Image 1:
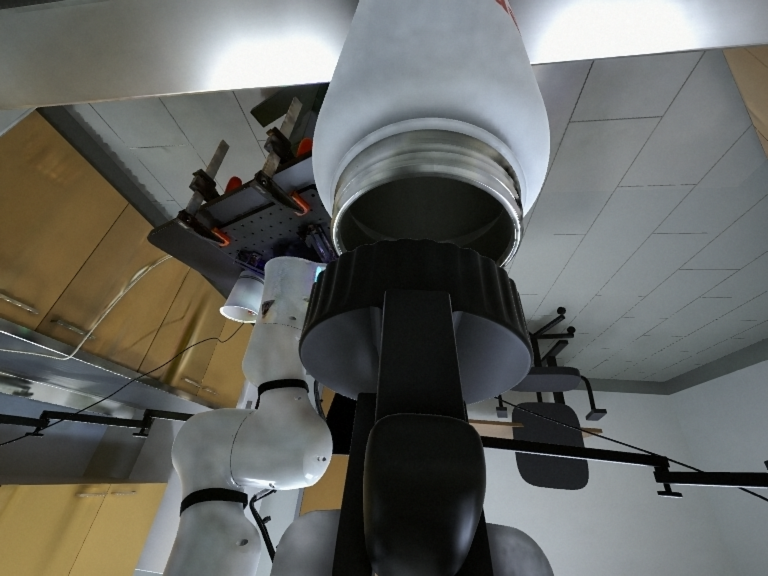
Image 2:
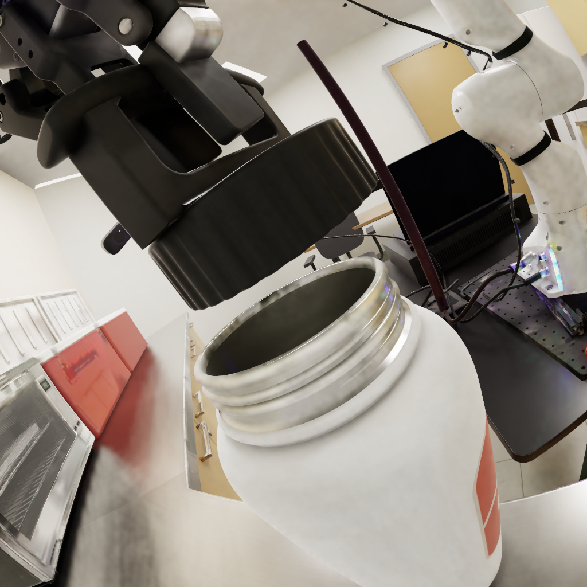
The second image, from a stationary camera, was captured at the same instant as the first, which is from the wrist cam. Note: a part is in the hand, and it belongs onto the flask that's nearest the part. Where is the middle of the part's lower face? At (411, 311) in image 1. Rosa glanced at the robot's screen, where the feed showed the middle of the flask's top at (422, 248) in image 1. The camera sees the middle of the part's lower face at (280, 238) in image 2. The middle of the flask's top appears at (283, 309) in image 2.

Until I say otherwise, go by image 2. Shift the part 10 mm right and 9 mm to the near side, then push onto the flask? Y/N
No. That move goes the wrong way. Swing the part's rear end 5 degrees right and 6 degrees to the far side, pivoting on its leading end. Move the part 10 mm left and 9 mm to the near side. Then push it straight on.
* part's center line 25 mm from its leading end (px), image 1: (409, 380)
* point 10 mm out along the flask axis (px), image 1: (422, 272)
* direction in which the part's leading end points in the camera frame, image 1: [0.09, -0.76, 0.64]
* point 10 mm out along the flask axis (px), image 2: (265, 280)
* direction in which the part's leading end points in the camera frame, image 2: [0.55, 0.76, 0.34]
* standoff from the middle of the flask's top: 17 mm
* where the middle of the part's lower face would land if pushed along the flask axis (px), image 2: (307, 286)
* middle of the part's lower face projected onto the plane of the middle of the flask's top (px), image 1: (413, 270)
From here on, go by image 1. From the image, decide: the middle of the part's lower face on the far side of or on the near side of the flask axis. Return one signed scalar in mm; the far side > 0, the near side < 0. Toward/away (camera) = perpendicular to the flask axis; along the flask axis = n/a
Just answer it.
13
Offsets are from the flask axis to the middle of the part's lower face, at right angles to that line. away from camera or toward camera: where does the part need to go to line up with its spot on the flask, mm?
toward camera, 13 mm
